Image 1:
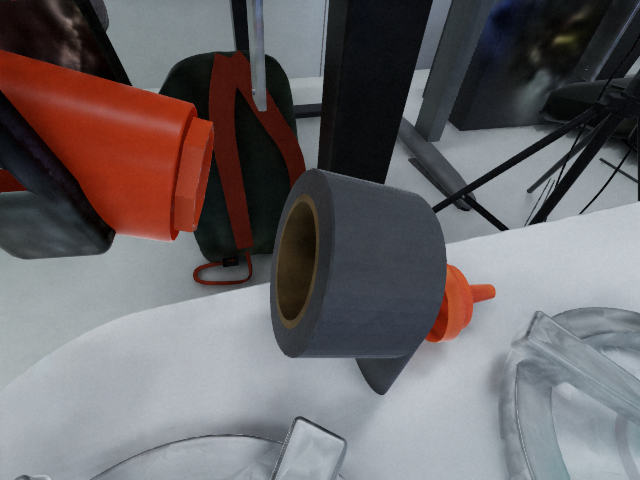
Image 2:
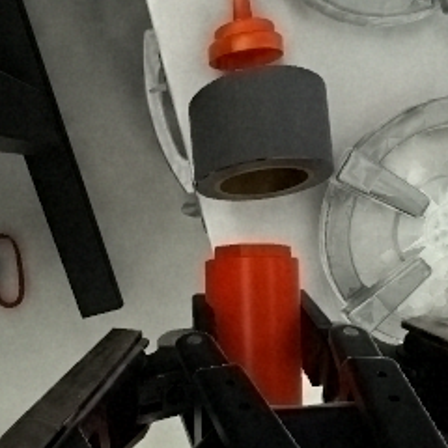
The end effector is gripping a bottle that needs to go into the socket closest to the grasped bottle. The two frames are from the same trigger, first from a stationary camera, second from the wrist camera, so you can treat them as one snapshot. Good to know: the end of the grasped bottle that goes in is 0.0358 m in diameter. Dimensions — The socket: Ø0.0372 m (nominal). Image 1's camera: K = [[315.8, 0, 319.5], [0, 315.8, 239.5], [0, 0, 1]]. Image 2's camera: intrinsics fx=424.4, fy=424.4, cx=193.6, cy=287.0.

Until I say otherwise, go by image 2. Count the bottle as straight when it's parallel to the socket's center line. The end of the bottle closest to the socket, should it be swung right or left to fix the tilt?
It should be swung left.
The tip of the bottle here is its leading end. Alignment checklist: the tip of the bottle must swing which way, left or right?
left
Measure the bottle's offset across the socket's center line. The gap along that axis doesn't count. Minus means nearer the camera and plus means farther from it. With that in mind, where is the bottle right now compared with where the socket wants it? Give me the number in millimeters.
-18.0 mm
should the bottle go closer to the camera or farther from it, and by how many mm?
farther from the camera, 18.0 mm
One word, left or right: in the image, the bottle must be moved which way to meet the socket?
right
